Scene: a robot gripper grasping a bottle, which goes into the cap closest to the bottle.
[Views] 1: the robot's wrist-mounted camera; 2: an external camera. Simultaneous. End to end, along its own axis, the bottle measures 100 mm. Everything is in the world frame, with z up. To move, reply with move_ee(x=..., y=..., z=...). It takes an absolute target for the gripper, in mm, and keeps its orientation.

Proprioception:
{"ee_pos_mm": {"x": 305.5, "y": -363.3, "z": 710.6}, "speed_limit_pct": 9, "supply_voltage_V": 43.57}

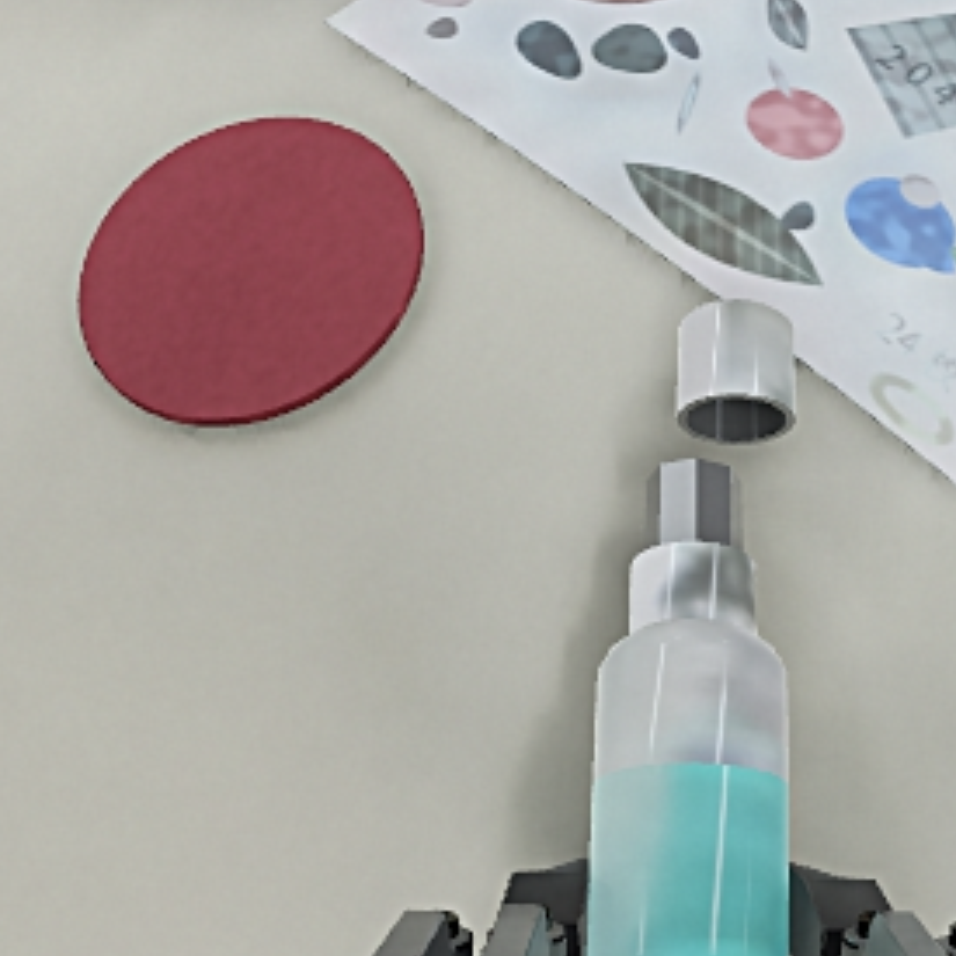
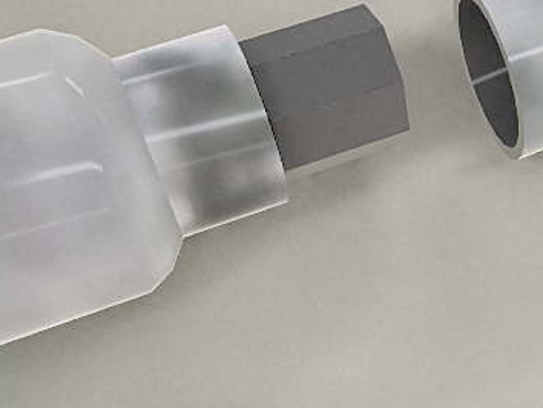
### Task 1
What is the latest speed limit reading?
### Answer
9%
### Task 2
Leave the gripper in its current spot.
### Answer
move_ee(x=305.5, y=-363.3, z=710.6)
